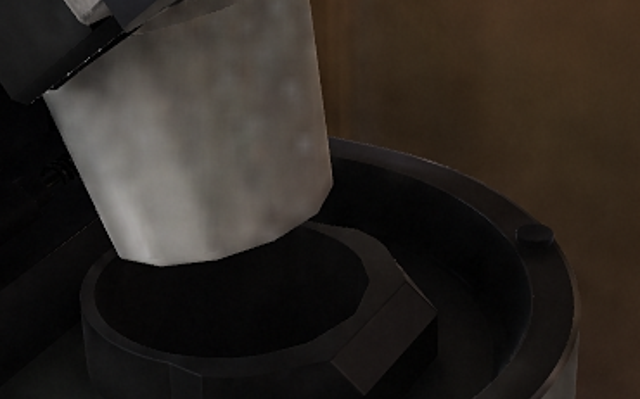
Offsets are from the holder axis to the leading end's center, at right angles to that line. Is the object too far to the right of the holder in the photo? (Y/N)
N
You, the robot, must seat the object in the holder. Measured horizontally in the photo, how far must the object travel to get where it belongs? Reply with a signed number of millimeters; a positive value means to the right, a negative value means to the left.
+0.9 mm
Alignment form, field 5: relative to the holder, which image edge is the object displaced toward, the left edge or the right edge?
Left edge
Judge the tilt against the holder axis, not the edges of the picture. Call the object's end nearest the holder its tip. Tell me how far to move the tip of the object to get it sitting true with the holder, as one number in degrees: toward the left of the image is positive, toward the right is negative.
12°
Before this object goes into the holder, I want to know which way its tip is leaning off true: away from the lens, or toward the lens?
Toward the lens
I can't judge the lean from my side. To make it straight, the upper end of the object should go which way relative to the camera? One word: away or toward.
toward
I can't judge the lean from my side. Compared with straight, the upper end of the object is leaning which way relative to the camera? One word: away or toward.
away
